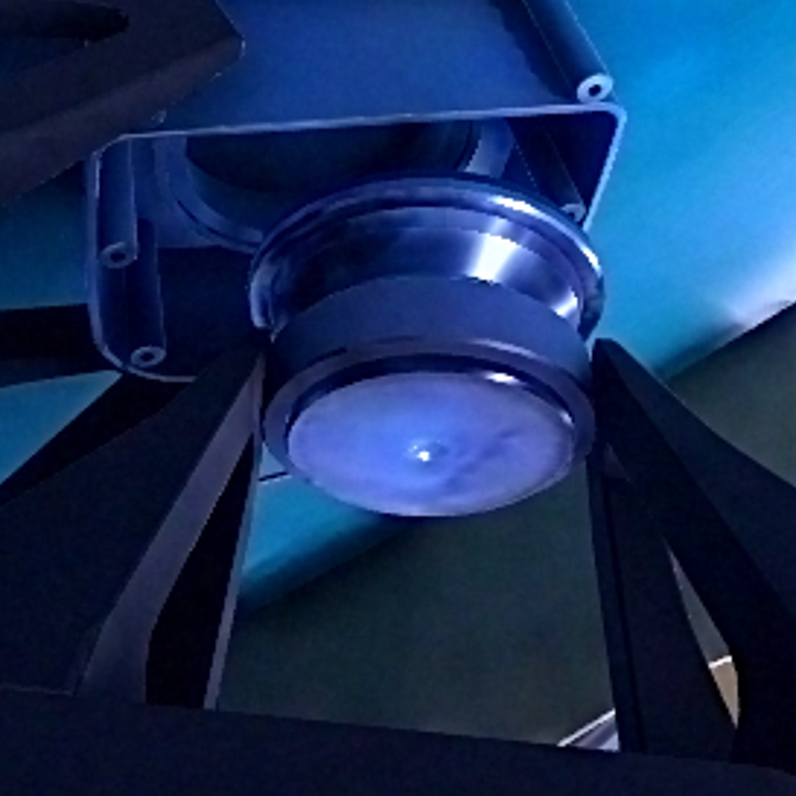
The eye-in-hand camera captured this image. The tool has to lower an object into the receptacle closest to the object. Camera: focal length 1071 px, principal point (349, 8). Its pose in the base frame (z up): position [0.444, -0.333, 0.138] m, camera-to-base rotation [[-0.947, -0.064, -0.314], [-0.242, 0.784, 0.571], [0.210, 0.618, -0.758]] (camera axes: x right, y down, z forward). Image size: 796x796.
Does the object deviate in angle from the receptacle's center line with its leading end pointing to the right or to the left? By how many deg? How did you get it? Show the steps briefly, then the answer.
Leading end at (423, 285)
20 mm back along its center line: (427, 408)
If it were straight, that would be at (461, 404)
The difference has a component of 33.8 px to the left
At about 7.33 px/mm, that's 33.8 / 7.33 = 4.6 mm
Its back end leans asin(4.6 / 20) = 13° that way, so its leading end points to the right
Final answer: right, 13 degrees
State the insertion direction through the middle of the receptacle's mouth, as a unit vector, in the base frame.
[0.00, 0.00, -1.00]
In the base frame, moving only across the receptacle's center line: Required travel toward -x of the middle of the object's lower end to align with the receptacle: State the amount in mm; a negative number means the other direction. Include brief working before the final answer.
Move to the right ≈ -9.4 mm, along [-0.90, -0.43, 0.00]
Move away from the viewer ≈ -1.9 mm, along [-0.43, 0.90, 0.00]
x: -9.4 × -0.9 + -1.9 × -0.43 = 9.3 mm
Final answer: -9.3
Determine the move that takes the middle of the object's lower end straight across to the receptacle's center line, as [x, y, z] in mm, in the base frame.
[9.3, 2.3, 0.0]
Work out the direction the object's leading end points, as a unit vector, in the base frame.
[-0.22, -0.07, -0.97]
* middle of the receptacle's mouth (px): (350, 255)
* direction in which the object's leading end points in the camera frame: [0.02, -0.64, 0.77]
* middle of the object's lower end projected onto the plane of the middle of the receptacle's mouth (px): (410, 245)
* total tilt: 14 degrees
